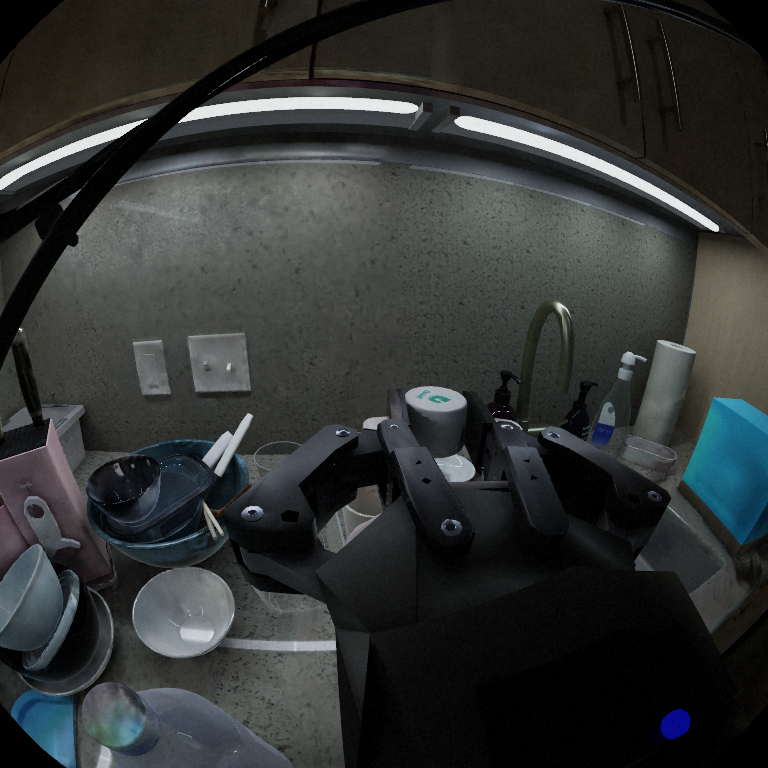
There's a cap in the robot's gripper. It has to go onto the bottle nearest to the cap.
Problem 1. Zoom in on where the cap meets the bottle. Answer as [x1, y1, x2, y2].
[330, 360, 500, 530]
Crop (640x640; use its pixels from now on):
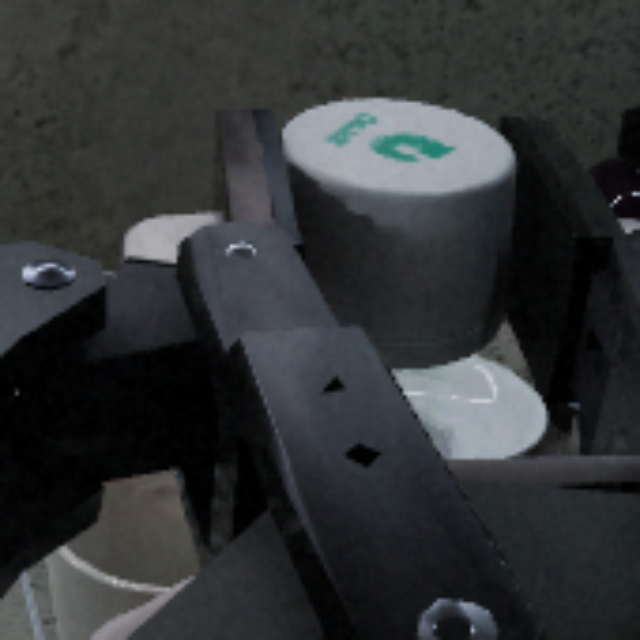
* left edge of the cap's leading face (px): (257, 288)
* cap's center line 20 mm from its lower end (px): (396, 165)
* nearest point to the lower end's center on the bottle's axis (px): (378, 351)
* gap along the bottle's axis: 15.6 mm
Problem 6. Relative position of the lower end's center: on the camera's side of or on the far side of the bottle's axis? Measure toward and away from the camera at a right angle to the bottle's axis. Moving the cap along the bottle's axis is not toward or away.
far side
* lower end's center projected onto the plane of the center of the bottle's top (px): (368, 400)
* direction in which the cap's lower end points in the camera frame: [-0.04, 0.92, 0.38]
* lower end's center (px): (380, 302)
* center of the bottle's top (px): (366, 452)
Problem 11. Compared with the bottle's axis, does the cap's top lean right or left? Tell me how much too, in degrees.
0°
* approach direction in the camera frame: [-0.04, 0.93, 0.36]
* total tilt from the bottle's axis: 1°
